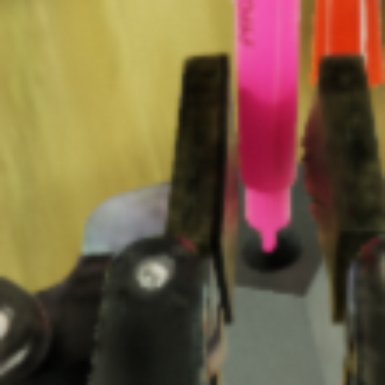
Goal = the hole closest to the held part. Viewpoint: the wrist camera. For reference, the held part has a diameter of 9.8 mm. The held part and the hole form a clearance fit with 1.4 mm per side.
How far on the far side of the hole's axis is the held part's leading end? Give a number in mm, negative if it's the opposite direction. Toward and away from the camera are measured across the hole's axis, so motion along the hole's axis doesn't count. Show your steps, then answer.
Leading end at (268, 249), hole at (273, 249)
Gap along the axis ≈ 2.3 mm
Pushed straight in, it lands at (270, 258)
Its miss has a component of 7.8 px to the near side
Scale that way ≈ 3.38 px/mm
Offset = 7.8 / 3.38 = 2.3 mm
Answer: -2.3

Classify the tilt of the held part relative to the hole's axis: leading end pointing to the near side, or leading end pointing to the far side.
Far side

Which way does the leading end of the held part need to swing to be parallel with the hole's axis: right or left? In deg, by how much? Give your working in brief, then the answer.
Leading end at (268, 249)
50 mm back along its center line: (265, 24)
If it were straight, that would be at (207, 11)
The difference has a component of 51.6 px right
At about 6.63 px/mm, that's 51.6 / 6.63 = 7.8 mm
Its back end leans asin(7.8 / 50) = 9° that way, so its leading end points left
Answer: 9° right
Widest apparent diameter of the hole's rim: 64 px
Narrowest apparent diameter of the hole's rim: 42 px
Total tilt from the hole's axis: 13°
